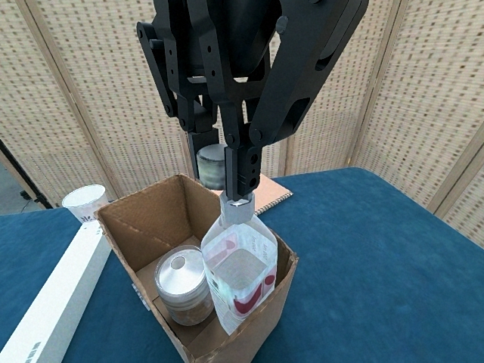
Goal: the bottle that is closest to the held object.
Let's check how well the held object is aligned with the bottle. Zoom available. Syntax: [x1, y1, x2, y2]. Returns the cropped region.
[170, 110, 280, 220]
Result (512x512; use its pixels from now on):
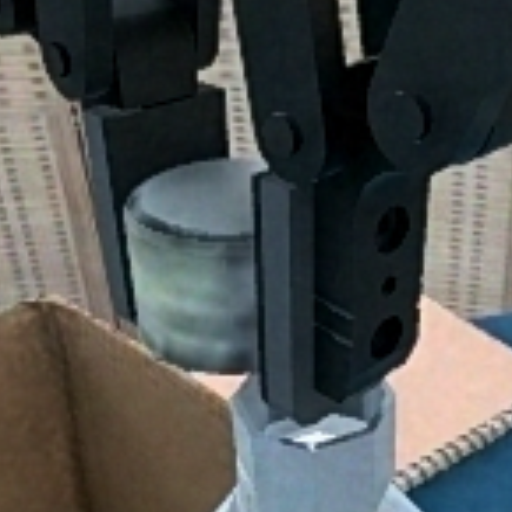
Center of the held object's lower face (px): (241, 318)
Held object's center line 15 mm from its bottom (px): (235, 232)
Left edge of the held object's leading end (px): (137, 324)
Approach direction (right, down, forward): [0.04, 0.83, 0.56]
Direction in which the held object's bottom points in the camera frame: [0.00, 0.85, 0.52]
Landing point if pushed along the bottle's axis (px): (248, 378)

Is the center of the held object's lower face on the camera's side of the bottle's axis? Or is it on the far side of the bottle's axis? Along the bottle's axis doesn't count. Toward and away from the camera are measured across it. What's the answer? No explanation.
Far side

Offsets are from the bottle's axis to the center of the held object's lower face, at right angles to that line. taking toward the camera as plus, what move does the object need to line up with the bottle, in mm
+6.2 mm

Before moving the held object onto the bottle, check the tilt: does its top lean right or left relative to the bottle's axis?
Right
